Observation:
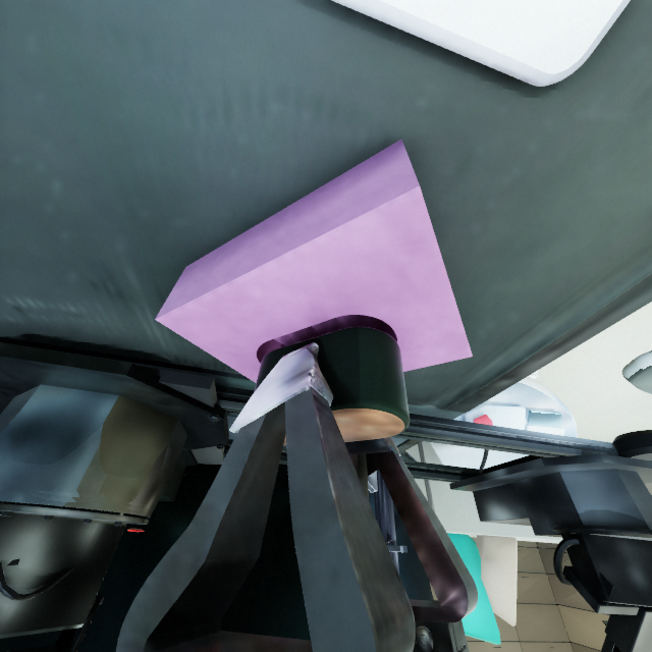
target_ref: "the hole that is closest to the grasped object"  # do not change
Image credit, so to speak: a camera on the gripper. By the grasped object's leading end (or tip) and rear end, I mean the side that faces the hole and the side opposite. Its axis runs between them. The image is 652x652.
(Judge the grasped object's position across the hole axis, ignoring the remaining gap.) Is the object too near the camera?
No
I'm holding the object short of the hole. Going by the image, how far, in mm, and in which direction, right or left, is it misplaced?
2.1 mm, right
